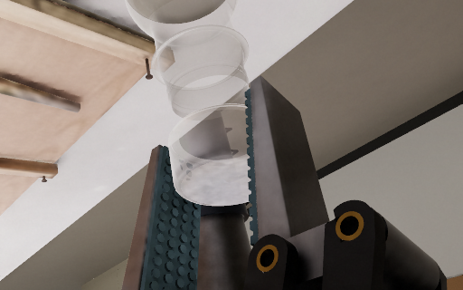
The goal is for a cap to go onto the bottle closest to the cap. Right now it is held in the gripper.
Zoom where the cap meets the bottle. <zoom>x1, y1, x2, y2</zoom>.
<zoom>130, 20, 330, 220</zoom>
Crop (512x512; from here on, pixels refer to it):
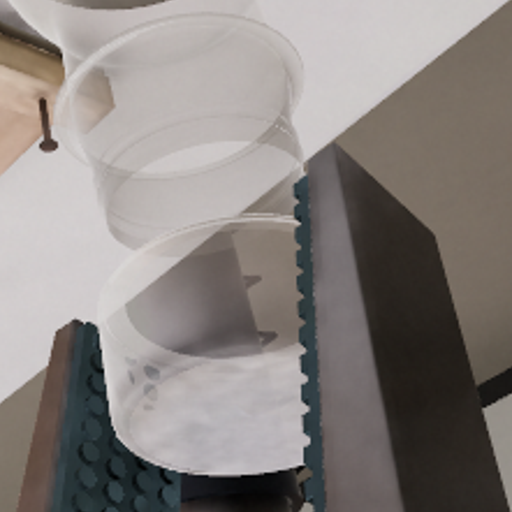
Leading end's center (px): (239, 299)
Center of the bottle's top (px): (203, 187)
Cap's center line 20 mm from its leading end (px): (254, 417)
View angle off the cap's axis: 56°
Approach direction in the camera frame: [-0.24, -0.88, 0.42]
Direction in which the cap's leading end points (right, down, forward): [-0.12, -0.83, 0.54]
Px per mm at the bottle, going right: 6.3
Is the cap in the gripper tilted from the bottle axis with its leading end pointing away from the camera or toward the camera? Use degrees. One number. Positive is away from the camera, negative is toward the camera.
8
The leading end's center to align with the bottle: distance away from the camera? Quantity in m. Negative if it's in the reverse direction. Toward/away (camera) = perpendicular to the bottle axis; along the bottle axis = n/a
0.0003
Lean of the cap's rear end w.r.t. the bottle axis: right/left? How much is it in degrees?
Left, 6°
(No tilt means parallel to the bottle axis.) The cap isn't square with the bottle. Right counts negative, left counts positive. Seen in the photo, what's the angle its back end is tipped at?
6°
